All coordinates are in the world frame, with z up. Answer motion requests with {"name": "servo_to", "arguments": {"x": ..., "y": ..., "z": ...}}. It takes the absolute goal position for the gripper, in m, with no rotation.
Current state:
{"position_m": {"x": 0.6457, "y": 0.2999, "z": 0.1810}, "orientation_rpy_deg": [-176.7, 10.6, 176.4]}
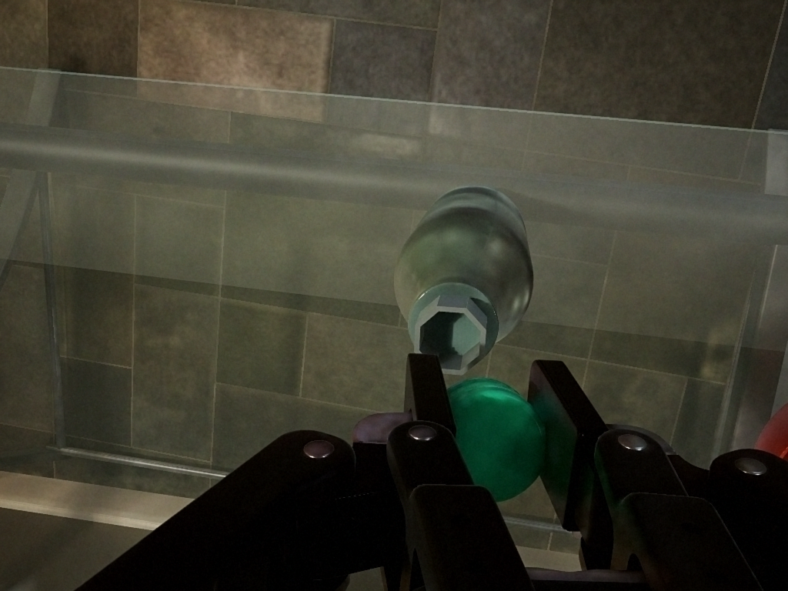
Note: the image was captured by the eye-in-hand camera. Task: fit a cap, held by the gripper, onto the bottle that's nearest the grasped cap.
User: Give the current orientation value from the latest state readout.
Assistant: [-176.7, 10.6, 176.4]

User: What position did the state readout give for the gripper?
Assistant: {"x": 0.6457, "y": 0.2999, "z": 0.1810}
